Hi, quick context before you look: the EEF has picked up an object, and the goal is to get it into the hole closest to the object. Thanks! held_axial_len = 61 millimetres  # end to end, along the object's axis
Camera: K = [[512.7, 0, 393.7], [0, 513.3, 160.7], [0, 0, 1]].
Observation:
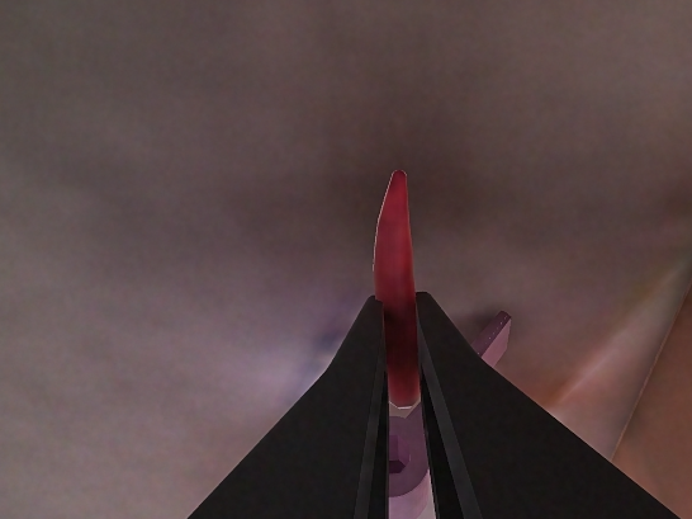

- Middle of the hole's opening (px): (391, 453)
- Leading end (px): (404, 402)
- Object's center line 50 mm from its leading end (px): (392, 219)
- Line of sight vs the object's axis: 41.0°
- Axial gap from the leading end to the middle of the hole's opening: 31.1 mm
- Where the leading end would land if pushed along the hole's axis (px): (406, 464)

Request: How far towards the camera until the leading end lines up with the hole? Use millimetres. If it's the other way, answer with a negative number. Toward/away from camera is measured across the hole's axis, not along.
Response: -3.1

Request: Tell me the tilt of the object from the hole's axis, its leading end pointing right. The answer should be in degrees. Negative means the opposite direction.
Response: 0.8

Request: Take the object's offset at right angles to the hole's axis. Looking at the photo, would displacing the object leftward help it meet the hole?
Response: Yes

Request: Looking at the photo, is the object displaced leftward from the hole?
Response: No

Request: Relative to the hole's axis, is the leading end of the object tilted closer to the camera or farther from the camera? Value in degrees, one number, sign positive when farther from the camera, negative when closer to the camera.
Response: -11.5
